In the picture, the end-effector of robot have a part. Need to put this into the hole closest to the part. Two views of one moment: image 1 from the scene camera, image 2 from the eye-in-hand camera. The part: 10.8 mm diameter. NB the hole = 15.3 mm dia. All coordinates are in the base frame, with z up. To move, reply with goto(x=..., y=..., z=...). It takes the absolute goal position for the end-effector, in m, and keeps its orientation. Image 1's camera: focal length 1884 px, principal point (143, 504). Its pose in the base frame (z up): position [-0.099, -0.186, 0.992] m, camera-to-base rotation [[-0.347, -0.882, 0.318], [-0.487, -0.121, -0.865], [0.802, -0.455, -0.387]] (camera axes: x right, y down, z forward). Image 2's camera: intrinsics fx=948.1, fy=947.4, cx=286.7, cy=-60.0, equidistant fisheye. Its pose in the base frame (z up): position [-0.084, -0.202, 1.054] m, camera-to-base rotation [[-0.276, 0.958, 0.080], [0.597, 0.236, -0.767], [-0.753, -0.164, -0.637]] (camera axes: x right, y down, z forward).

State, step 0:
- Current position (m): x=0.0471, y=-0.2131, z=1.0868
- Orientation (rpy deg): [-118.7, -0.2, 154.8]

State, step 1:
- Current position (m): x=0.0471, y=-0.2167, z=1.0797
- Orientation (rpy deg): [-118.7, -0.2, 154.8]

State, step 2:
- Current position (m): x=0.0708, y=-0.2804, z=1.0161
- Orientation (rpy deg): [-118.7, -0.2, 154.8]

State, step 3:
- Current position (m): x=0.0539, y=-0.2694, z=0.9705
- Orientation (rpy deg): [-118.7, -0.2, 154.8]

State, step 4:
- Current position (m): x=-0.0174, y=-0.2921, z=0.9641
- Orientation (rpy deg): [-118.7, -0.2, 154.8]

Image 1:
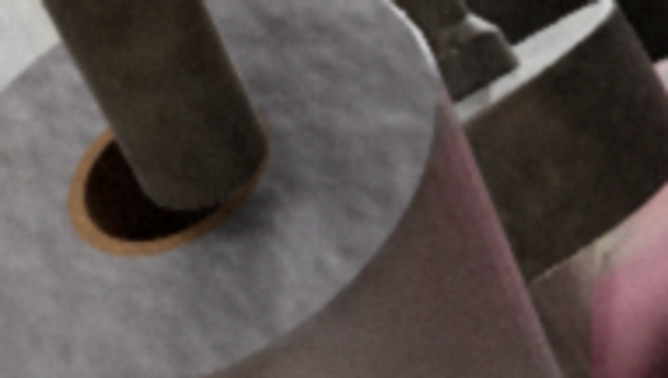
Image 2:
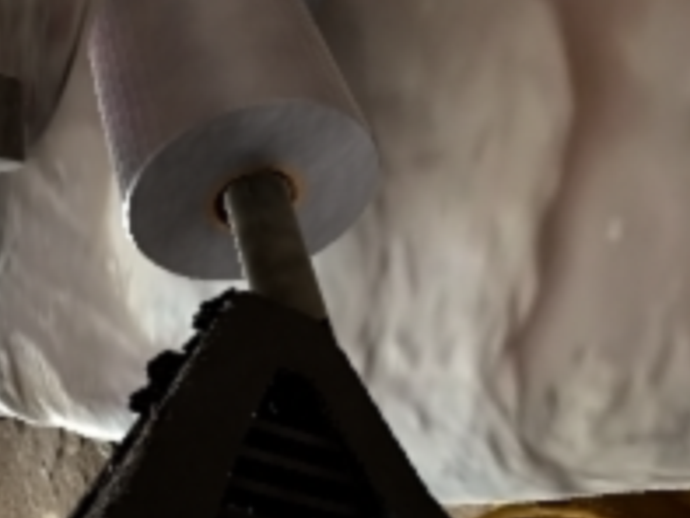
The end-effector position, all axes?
x=-0.0174, y=-0.2921, z=0.9641

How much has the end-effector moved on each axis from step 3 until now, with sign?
x=-0.0713, y=-0.0227, z=-0.0064

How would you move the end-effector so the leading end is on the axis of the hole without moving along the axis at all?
goto(x=-0.0120, y=-0.2933, z=0.9600)
